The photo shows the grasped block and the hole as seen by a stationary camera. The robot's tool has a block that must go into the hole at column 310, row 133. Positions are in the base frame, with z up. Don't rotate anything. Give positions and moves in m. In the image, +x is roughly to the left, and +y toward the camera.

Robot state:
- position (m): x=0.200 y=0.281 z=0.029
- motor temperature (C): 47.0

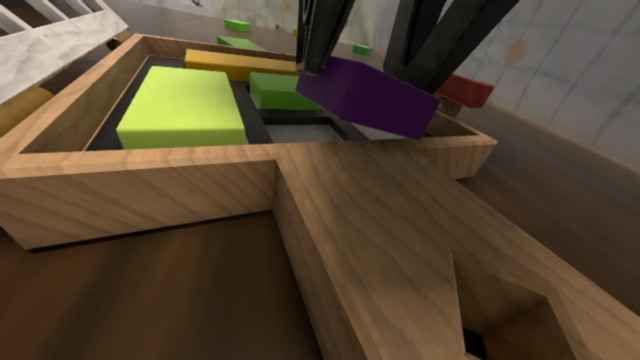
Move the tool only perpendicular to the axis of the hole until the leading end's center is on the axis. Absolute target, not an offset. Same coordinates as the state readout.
x=0.212 y=0.270 z=0.029
